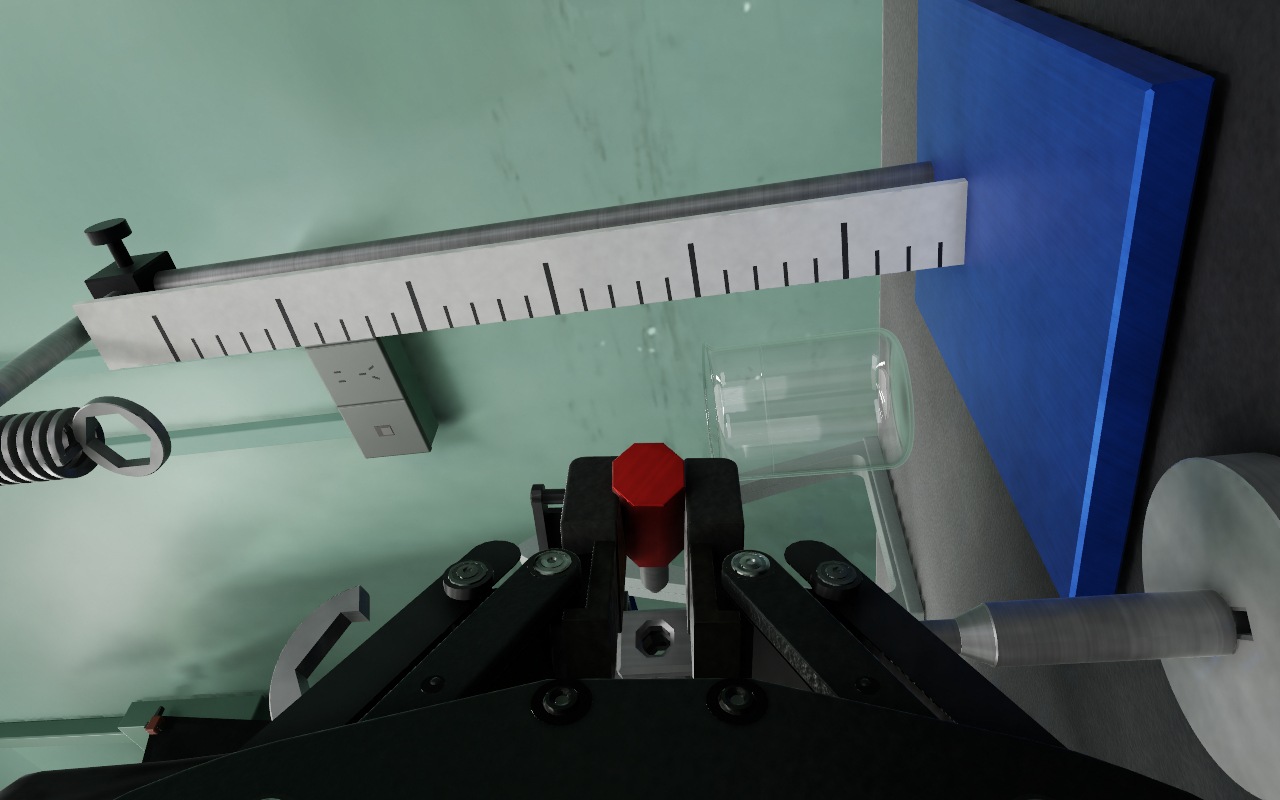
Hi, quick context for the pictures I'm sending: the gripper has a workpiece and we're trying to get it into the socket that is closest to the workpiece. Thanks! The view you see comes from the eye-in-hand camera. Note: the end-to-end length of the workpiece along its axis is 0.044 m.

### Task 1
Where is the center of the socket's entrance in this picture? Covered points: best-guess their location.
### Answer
(654, 638)

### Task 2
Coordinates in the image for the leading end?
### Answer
(655, 586)

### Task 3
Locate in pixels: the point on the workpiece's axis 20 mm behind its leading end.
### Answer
(652, 542)

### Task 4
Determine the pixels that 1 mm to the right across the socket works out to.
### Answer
5.6

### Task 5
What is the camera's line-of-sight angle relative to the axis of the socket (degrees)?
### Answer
24

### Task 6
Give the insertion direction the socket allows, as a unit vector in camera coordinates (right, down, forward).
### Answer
[0.15, 0.62, 0.77]

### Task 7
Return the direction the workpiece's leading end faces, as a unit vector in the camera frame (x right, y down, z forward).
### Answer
[0.04, 0.55, 0.84]

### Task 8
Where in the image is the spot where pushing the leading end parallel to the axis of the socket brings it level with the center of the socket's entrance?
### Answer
(657, 594)

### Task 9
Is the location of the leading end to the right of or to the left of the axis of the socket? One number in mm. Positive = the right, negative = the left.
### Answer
3.1

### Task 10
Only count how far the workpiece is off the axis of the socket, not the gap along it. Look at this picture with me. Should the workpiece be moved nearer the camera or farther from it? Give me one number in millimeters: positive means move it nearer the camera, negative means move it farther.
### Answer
+7.9 mm

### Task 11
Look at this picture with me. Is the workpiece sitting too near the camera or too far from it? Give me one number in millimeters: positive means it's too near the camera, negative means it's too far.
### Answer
-7.9 mm

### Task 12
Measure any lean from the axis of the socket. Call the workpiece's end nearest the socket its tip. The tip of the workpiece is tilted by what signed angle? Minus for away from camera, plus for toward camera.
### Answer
-8°

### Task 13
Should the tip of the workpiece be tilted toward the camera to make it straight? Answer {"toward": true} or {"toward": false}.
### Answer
{"toward": true}
